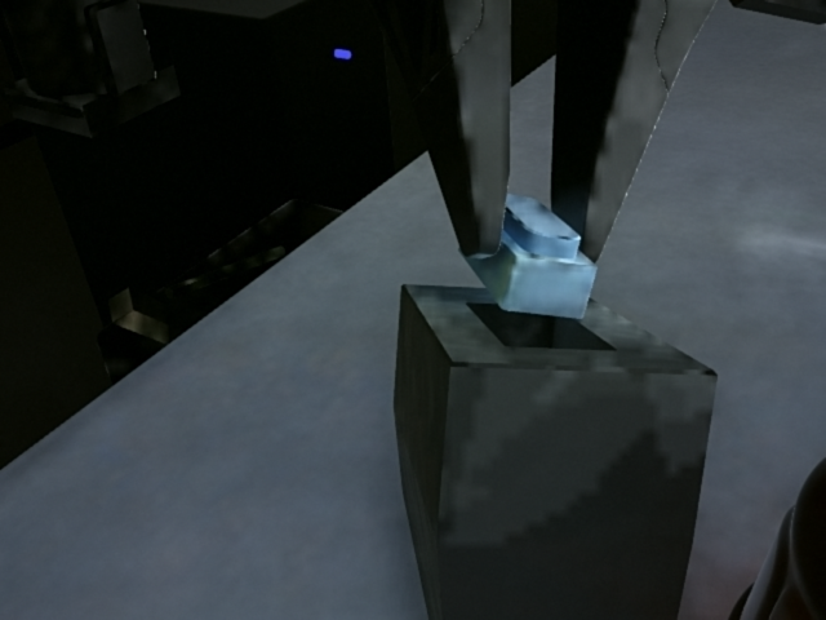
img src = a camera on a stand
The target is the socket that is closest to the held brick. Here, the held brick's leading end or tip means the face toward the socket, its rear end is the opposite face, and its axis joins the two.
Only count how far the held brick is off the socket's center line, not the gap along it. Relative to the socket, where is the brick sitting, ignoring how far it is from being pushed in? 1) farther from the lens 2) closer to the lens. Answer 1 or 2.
1
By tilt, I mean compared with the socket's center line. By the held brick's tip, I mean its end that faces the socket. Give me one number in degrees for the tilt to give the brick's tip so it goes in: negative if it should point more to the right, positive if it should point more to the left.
-9°
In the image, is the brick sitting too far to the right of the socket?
No
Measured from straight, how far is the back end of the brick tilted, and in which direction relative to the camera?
9°, toward the camera
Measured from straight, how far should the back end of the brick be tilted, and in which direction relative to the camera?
9°, away from the camera
